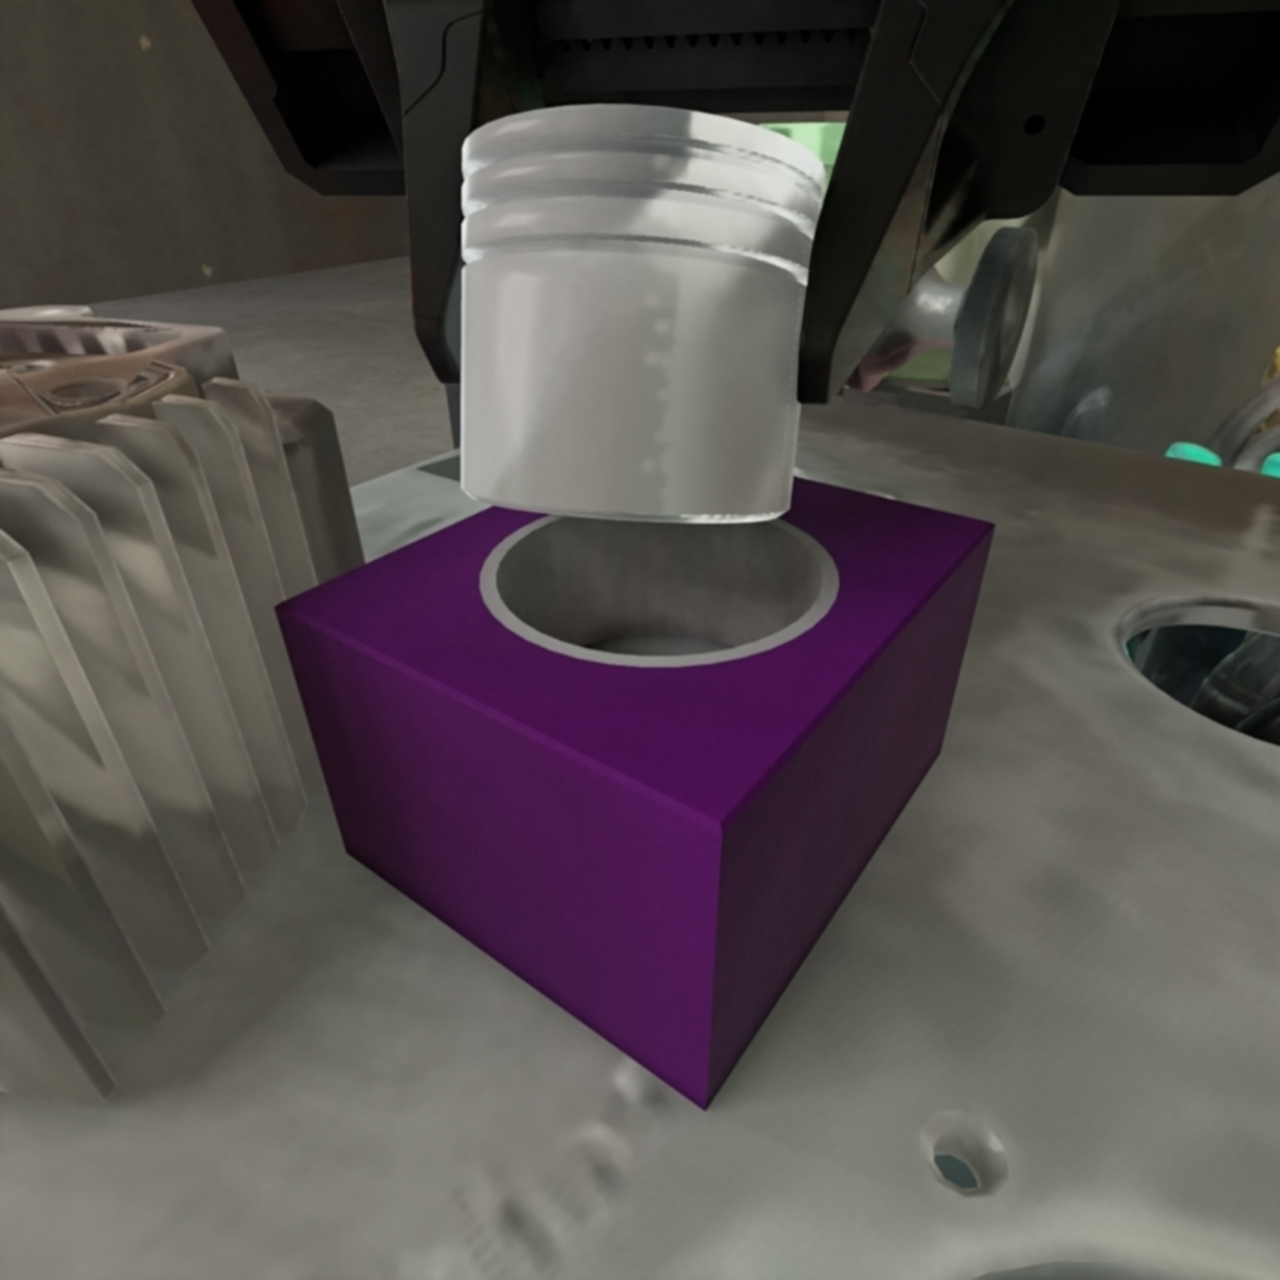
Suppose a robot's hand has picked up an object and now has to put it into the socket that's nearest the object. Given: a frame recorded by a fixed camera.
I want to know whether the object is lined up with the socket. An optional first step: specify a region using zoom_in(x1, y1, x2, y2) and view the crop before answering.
zoom_in(330, 0, 1090, 760)
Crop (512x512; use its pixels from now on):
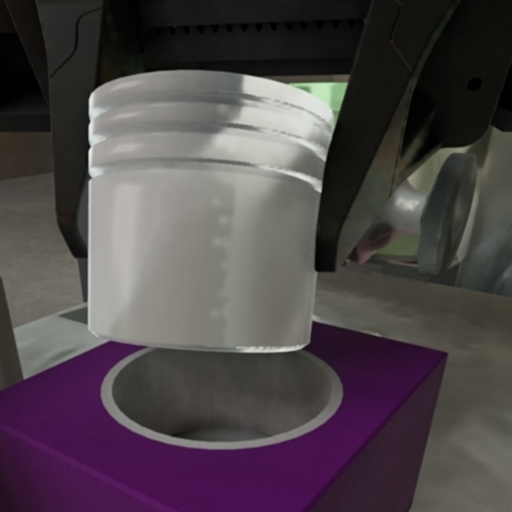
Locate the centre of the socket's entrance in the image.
[221, 381]
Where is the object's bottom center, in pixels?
[199, 338]
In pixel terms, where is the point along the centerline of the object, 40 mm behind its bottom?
[211, 123]
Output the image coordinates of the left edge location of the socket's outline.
[112, 383]
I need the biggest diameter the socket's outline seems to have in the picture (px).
219 px
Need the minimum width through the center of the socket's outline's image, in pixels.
103 px
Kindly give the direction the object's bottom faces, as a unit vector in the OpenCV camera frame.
[-0.06, 0.97, 0.25]
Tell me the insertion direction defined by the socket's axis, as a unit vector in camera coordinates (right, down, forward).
[0.01, 0.84, 0.54]
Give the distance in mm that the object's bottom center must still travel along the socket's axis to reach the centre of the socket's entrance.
9 mm
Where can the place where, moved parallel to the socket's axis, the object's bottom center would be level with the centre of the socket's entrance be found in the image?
[200, 378]
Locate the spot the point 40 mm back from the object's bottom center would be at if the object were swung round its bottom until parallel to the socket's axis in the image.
[194, 114]
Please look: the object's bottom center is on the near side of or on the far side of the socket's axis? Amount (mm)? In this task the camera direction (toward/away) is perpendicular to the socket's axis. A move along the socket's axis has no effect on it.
far side, 2 mm
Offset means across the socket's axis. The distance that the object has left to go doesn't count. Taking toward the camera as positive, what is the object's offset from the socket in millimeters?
-2 mm
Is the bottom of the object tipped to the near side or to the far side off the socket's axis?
near side
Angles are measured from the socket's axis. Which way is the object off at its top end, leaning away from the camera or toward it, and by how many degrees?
Away from the camera, 18°
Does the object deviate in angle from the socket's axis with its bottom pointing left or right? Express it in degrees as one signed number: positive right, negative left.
-4
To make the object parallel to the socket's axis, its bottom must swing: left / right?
right
